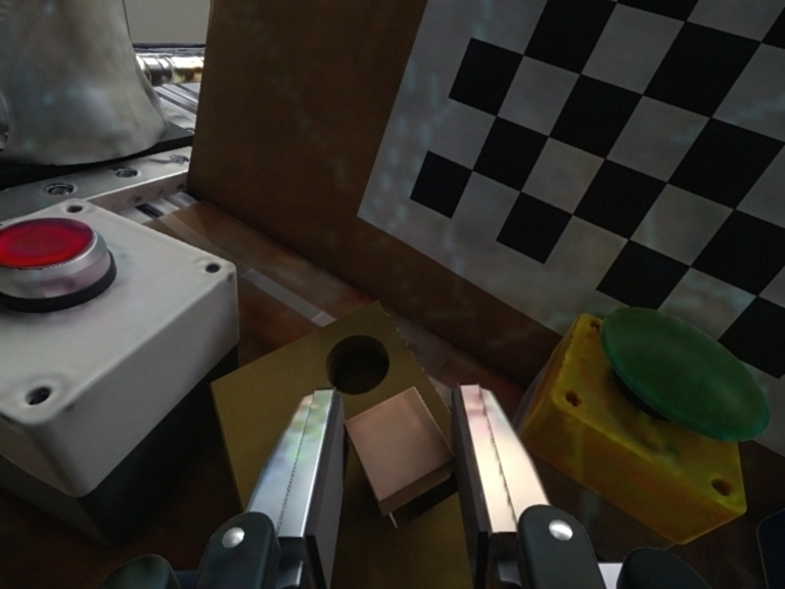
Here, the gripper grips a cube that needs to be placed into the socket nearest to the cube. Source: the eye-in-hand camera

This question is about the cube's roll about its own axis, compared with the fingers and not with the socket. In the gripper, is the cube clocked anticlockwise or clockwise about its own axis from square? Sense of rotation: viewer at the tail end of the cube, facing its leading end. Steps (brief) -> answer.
Across its leading end, its midline runs from (366, 479) to (431, 443)
Square in the fingers, that would run from (363, 462) to (436, 460)
So it's rolled about 26° anticlockwise
=> anticlockwise
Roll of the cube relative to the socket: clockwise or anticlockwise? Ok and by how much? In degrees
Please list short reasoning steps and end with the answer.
Across its leading end, its midline runs from (366, 479) to (431, 443)
Matched to the socket, that would run from (366, 480) to (431, 443)
So it's rolled about 1° clockwise
=> clockwise, 1°
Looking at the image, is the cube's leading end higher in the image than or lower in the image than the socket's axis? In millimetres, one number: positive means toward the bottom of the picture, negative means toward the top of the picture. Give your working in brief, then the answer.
Leading end at (399, 461), socket at (412, 468)
Gap along the axis ≈ 4.8 mm
Pushed straight in, it lands at (401, 465)
Its miss has a component of 3.4 px toward the top of the picture
Scale that way ≈ 3.85 px/mm
Offset = 3.4 / 3.85 = 0.9 mm
=> -0.9
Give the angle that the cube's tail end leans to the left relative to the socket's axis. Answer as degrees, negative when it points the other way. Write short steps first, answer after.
Leading end at (399, 461)
10 mm back along its center line: (398, 451)
If it were straight, that would be at (395, 451)
The difference has a component of 2.9 px to the right
At about 4.02 px/mm, that's 2.9 / 4.02 = 0.7 mm
Its tail end leans asin(0.7 / 10) = 4° that way, so its leading end points to the left
=> -4
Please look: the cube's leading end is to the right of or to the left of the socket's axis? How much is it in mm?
left, 3.0 mm
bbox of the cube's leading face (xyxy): [351, 412, 450, 517]
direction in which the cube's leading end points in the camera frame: [0.04, 0.59, 0.81]
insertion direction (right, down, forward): [0.11, 0.59, 0.80]
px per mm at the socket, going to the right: 3.6
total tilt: 4°
